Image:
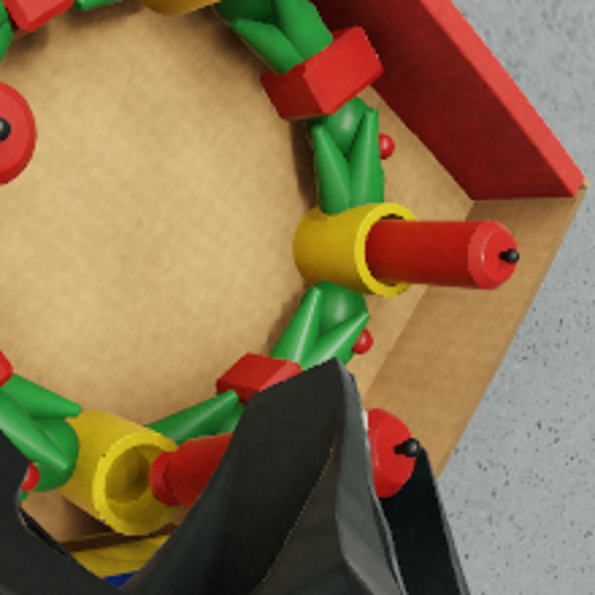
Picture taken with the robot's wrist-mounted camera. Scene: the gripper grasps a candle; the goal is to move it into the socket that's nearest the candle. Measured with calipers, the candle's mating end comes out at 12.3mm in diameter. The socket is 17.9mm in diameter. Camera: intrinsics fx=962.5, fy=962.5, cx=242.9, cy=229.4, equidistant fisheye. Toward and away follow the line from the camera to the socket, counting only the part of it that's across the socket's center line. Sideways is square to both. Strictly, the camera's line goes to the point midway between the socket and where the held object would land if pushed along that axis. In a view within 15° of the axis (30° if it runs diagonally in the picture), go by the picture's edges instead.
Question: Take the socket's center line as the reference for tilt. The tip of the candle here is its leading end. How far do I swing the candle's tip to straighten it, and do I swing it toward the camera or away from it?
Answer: 5°, away from the camera

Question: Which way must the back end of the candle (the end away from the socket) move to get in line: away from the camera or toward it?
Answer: Toward it

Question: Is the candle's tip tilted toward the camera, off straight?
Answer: Yes.

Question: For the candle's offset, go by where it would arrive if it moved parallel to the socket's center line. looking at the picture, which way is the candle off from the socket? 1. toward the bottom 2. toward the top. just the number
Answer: 2

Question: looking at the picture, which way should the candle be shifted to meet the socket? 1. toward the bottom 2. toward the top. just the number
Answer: 1

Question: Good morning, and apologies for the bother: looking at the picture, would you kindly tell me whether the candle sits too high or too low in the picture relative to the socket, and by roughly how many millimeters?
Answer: Too high, by 3.5 mm

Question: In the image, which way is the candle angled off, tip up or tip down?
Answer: Tip down

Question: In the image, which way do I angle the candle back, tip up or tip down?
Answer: Tip up

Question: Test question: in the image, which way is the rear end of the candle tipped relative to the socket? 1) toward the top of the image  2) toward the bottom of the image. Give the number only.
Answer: 1

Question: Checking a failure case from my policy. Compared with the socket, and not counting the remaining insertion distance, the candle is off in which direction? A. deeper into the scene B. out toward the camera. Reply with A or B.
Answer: A

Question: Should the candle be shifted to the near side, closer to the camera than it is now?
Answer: Yes
